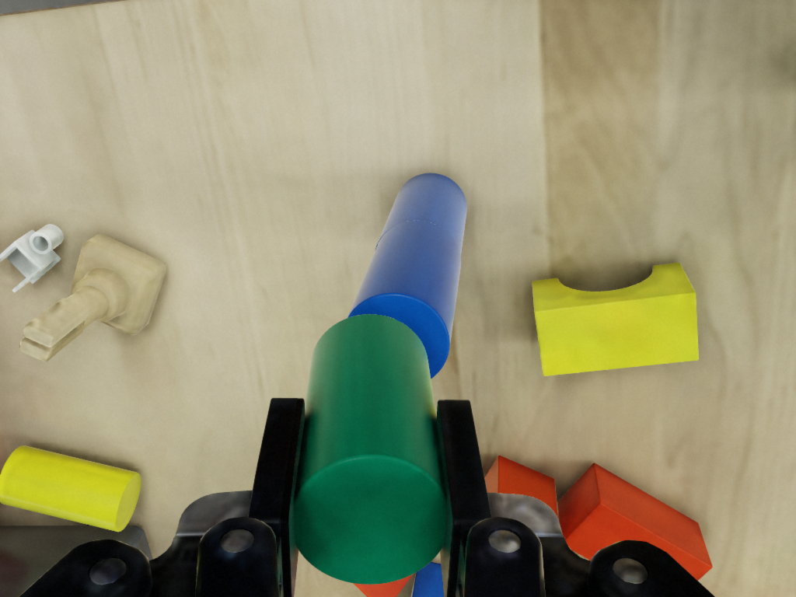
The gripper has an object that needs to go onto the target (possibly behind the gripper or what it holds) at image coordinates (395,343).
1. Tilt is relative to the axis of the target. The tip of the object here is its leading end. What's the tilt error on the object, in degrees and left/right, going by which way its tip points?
8° left

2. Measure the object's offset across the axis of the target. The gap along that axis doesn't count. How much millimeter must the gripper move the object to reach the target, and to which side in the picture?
5 mm to the right

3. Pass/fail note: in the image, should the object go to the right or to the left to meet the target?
To the right

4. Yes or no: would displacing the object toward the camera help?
No

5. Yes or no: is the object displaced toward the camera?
Yes

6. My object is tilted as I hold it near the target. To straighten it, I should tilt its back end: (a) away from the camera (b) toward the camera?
a

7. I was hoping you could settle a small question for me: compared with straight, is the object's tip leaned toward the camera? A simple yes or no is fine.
No

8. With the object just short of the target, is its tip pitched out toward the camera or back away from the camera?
Back away from the camera
